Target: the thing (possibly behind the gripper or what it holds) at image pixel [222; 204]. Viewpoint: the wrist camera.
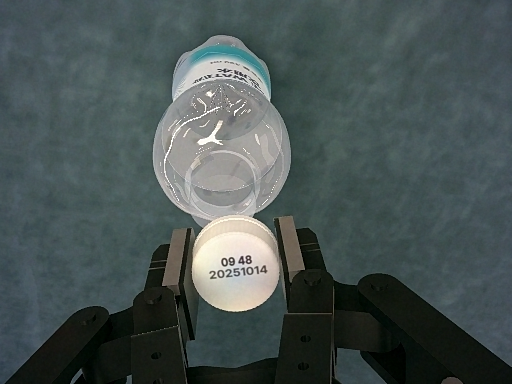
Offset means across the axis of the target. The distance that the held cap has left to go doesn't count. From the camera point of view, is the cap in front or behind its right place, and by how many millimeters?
Behind, 11 mm

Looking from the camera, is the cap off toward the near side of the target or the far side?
Far side

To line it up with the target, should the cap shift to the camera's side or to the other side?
the camera's side

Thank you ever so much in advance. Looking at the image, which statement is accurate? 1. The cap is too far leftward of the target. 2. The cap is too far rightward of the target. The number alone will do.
2

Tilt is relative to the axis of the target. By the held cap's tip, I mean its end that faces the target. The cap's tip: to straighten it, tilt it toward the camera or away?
Toward, by 9.5°.

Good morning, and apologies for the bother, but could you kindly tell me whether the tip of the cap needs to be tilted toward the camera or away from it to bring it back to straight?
Toward
